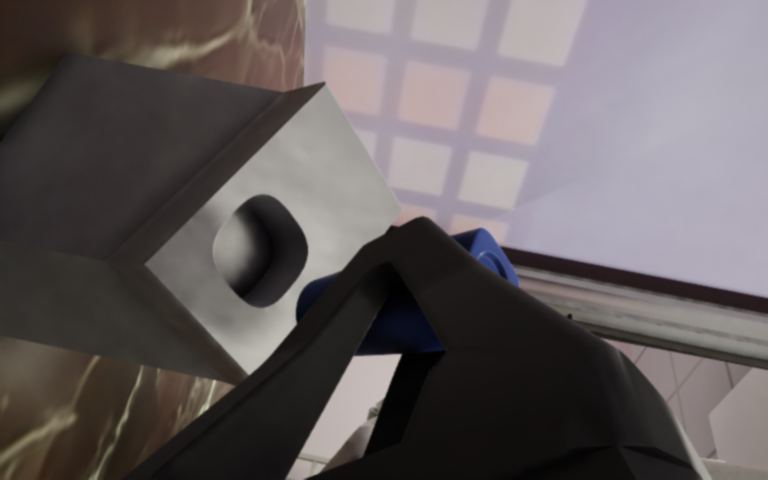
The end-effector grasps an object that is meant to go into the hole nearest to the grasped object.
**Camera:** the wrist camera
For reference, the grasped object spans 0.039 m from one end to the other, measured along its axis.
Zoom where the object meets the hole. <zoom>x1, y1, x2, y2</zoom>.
<zoom>150, 120, 500, 470</zoom>
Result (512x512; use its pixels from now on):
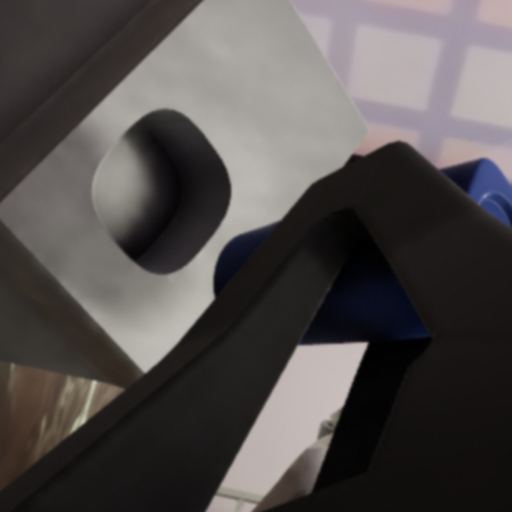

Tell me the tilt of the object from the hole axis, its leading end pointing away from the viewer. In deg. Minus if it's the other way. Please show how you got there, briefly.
If it were straight, the object would be seen about 41° from end-on
It's seen about 46° from end-on
Its tail end leans 46 - 41 = 5° away from the viewer, so its leading end points toward the viewer
So: -5

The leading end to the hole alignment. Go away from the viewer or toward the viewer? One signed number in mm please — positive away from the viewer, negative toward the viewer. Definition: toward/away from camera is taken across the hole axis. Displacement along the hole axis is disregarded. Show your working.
Leading end at (254, 289), hole at (166, 191)
Gap along the axis ≈ 14.0 mm
Pushed straight in, it lands at (194, 280)
Its miss has a component of 37.5 px away from the viewer
Scale that way ≈ 5.61 px/mm
Offset = 37.5 / 5.61 = 6.7 mm
So: -6.7

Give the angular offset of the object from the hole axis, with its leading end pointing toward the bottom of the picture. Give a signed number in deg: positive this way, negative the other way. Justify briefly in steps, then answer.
Leading end at (254, 289)
20 mm back along its center line: (367, 266)
If it were straight, that would be at (360, 305)
The difference has a component of 38.7 px toward the top of the picture
At about 8.14 px/mm, that's 38.7 / 8.14 = 4.8 mm
Its tail end leans asin(4.8 / 20) = 14° that way, so its leading end points toward the bottom of the picture
So: 14

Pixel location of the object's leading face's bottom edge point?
(258, 348)

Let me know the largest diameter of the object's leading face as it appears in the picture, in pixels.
117 px

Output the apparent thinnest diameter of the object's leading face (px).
82 px

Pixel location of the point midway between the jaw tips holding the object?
(407, 211)

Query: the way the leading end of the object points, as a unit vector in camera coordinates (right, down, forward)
[-0.76, 0.22, 0.61]

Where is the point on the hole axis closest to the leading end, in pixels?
(226, 193)
